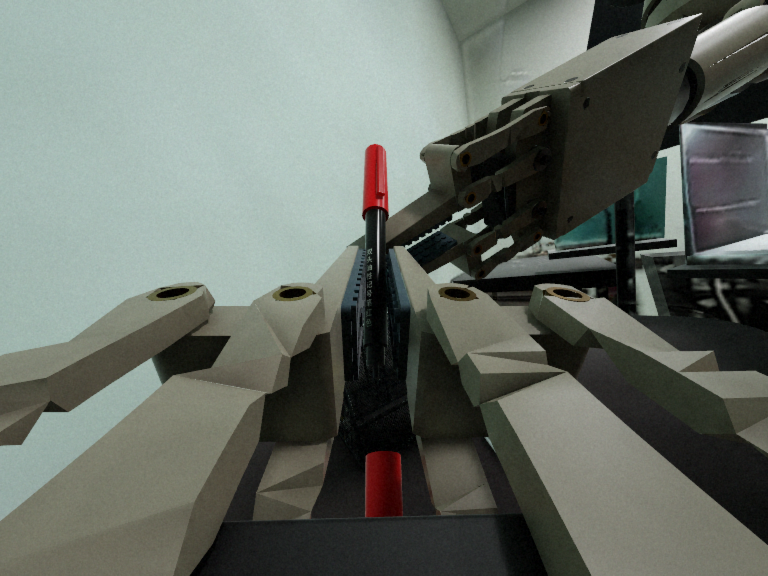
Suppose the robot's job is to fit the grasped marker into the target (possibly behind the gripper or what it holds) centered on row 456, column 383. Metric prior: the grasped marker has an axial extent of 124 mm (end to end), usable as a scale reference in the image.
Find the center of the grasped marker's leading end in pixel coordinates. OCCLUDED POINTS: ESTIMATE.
(375, 379)
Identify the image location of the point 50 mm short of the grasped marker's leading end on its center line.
(375, 259)
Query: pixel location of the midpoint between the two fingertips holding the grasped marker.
(375, 272)
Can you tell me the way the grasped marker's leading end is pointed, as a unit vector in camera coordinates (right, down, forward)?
[0.02, 0.89, -0.46]
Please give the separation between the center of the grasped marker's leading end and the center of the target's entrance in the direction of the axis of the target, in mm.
23.7 mm
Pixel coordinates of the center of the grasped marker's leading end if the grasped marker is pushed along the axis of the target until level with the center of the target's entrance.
(375, 458)
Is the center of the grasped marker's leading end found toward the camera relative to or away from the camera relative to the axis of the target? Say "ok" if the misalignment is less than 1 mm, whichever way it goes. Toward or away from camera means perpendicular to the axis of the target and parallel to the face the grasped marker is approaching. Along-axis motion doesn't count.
Away
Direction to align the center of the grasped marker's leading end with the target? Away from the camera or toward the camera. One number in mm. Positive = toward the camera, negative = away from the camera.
+1.9
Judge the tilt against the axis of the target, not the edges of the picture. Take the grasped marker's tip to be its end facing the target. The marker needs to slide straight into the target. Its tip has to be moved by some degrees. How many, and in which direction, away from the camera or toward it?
21.9 degrees, toward the camera.
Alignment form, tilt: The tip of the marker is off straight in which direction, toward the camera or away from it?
The tip is off straight by 21.9° away from the camera.
